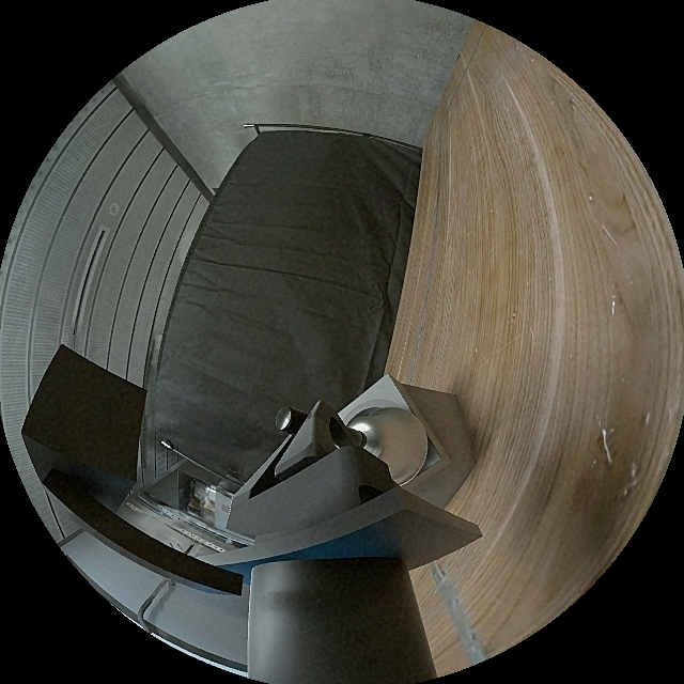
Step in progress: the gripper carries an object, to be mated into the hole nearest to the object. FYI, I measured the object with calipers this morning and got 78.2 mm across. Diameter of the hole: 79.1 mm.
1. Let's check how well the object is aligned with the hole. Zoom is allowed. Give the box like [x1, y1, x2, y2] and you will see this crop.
[220, 310, 500, 590]
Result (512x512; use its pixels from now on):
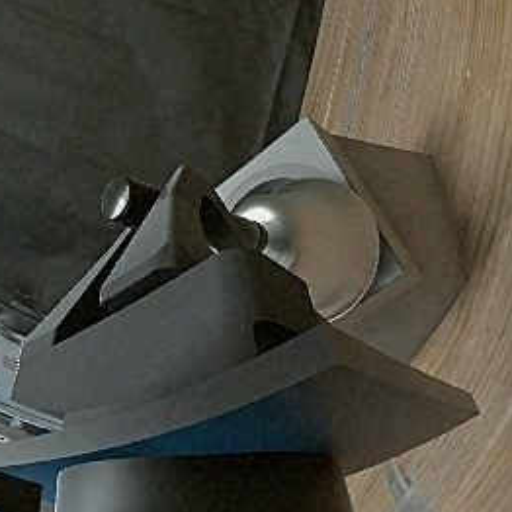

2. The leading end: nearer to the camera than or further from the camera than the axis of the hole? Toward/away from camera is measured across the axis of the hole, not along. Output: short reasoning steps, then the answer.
Leading end at (305, 251), hole at (273, 244)
Gap along the axis ≈ 6.4 mm
Pushed straight in, it lands at (311, 253)
Its miss has a component of 38.4 px nearer to the camera
Scale that way ≈ 1.58 px/mm
Offset = 38.4 / 1.58 = 24.3 mm
So: nearer

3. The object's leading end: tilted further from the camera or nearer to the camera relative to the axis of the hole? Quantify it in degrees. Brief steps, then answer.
If it were straight, the object would be seen about 31° from end-on
It's seen about 26° from end-on
Its tail end leans 31 - 26 = 5° nearer to the camera, so its leading end points further from the camera
So: further, 5 degrees

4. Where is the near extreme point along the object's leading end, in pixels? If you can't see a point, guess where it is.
(376, 271)

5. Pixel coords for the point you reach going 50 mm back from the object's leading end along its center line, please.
(254, 239)

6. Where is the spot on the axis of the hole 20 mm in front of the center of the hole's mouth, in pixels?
(252, 238)

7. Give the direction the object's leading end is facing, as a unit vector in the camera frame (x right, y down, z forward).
[0.57, 0.45, 0.69]
